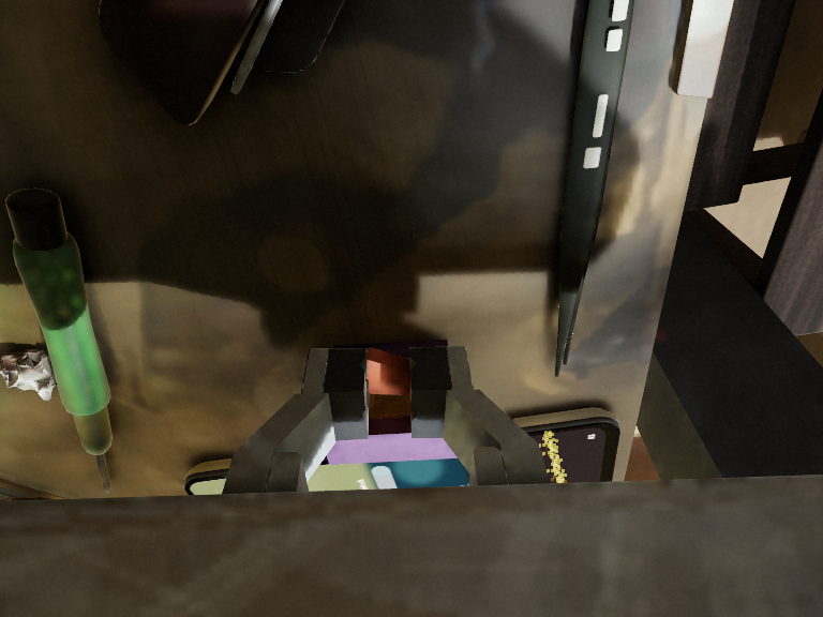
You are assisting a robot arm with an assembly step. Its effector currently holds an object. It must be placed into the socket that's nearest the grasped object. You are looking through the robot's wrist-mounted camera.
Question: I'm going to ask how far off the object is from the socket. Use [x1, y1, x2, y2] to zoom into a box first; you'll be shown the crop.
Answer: [330, 310, 470, 450]
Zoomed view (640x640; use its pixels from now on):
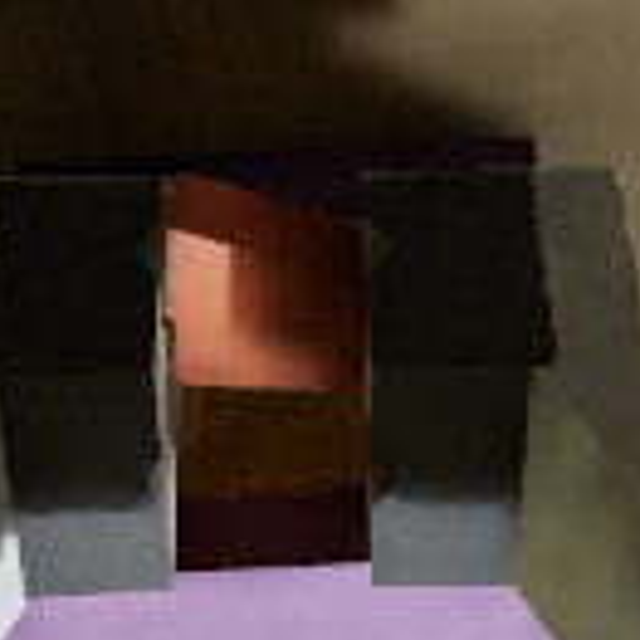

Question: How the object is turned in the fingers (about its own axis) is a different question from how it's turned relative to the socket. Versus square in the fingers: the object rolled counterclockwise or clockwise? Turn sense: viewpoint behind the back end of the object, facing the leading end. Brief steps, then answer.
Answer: Across its leading end, its midline runs from (173, 356) to (374, 364)
Square in the fingers, that would run from (172, 367) to (375, 353)
So it's rolled about 8° clockwise
Final answer: Clockwise

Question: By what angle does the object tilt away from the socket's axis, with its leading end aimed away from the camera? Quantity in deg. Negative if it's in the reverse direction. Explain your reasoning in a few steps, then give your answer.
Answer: Leading end at (273, 360)
10 mm back along its center line: (258, 247)
If it were straight, that would be at (260, 249)
The difference has a component of 1.6 px farther from the camera
At about 12.8 px/mm, that's 1.6 / 12.8 = 0.1 mm
Its back end leans asin(0.1 / 10) = 1° that way, so its leading end points closer to the camera
Final answer: -1

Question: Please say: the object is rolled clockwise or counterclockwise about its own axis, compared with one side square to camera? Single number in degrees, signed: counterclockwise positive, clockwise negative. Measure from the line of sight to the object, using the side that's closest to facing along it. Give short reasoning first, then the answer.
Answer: Across its leading end, its midline runs from (173, 356) to (374, 364)
Square to the camera, that would run from (172, 374) to (374, 346)
So it's rolled about 13° clockwise
Final answer: -13

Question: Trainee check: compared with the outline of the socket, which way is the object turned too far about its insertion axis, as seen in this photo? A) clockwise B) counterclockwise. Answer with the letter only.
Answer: A

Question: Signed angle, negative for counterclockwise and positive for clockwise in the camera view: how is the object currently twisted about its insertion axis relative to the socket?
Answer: 7°

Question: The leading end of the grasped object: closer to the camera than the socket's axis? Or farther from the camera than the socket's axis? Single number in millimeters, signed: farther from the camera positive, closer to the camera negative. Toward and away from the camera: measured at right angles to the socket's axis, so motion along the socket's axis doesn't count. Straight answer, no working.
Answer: +1.9

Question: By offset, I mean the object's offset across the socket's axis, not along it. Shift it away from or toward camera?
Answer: Toward
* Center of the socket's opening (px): (307, 405)
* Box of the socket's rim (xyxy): [157, 329, 459, 486]
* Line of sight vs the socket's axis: 39°
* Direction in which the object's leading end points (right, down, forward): [0.06, 0.75, 0.65]
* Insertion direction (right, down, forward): [0.05, 0.75, 0.66]
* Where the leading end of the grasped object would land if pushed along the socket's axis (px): (276, 384)
